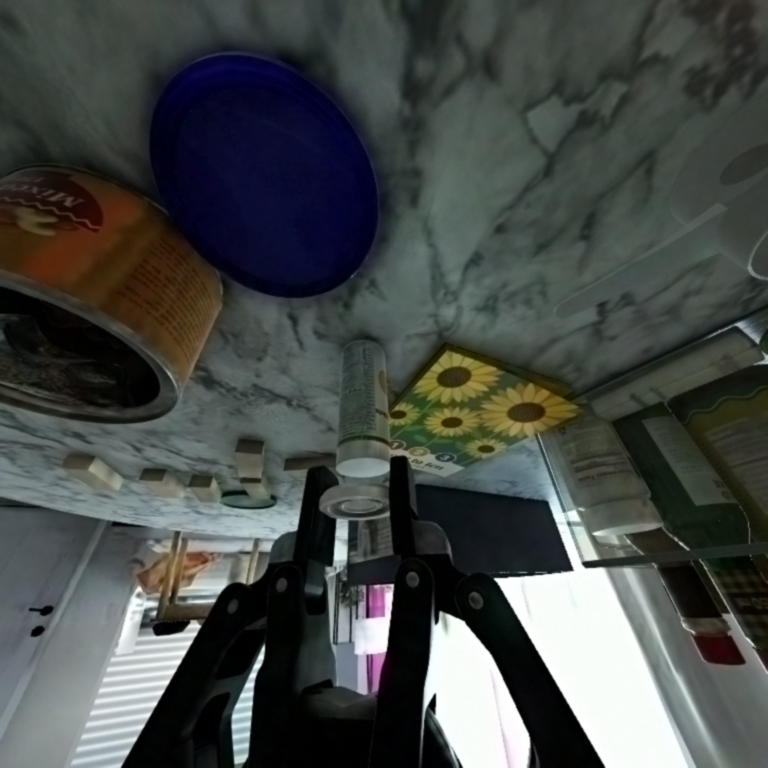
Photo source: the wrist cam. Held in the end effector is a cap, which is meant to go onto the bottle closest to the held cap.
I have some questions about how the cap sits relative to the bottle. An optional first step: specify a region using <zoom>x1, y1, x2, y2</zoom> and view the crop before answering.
<zoom>300, 380, 450, 530</zoom>
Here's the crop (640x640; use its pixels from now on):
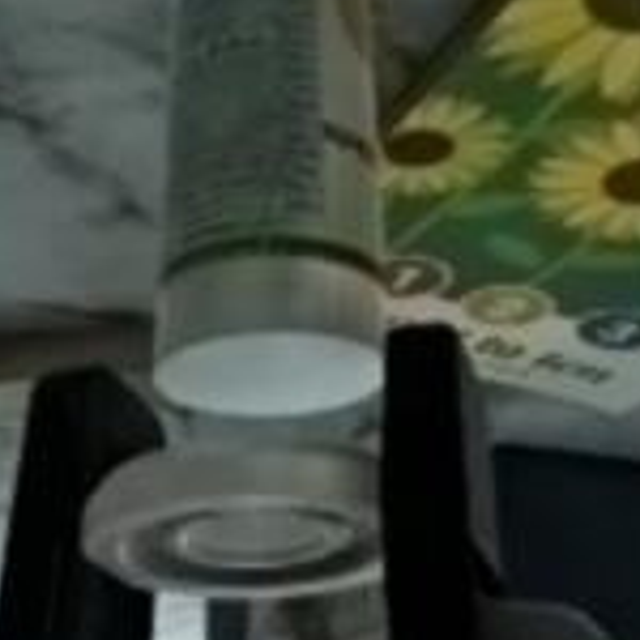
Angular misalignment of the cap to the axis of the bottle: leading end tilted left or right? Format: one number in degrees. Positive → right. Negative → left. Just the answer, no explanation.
0.3
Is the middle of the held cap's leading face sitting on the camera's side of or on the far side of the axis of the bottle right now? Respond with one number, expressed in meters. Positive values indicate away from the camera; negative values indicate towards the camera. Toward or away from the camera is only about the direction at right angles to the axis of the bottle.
-0.0178
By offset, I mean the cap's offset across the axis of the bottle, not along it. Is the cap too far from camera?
No
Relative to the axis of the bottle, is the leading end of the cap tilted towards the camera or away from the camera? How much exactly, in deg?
3.4° away
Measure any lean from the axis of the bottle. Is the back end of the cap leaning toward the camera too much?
Yes
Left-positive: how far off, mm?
1.8 mm
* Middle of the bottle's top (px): (272, 378)
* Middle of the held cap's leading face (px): (255, 492)
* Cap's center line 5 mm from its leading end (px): (255, 543)
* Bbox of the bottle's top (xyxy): [152, 332, 391, 417]
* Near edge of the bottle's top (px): (273, 332)
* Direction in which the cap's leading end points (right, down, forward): [-0.04, -0.77, 0.64]
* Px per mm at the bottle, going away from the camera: 2.9
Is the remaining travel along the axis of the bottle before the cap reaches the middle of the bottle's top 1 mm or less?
No
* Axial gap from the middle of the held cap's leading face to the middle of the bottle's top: 0.0184 m
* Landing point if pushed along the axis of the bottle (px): (257, 321)
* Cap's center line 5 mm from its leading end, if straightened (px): (255, 544)
